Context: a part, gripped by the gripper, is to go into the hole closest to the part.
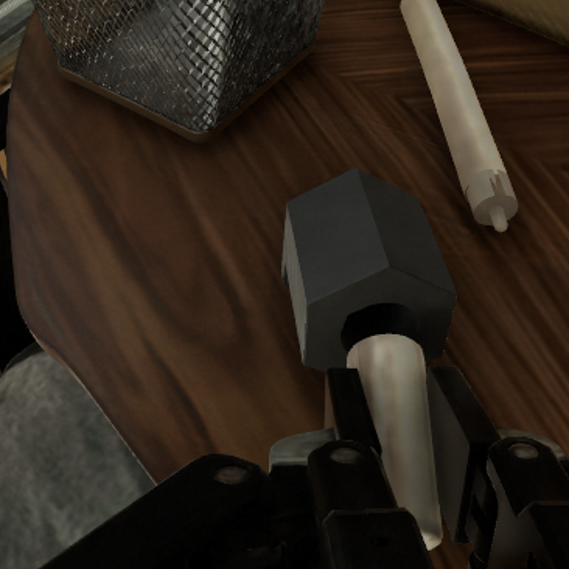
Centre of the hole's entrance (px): (379, 331)
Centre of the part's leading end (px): (383, 352)
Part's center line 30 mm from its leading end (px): (394, 473)

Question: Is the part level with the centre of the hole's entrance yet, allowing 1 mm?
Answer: No
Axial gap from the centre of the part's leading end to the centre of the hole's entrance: 6.3 mm
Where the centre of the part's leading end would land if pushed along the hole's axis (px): (378, 332)

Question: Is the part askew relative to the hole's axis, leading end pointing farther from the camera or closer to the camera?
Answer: Closer

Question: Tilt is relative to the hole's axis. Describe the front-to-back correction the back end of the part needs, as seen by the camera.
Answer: Leaning toward the camera

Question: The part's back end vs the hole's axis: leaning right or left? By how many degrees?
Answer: Left, 8.3°

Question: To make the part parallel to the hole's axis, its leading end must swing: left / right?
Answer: Left
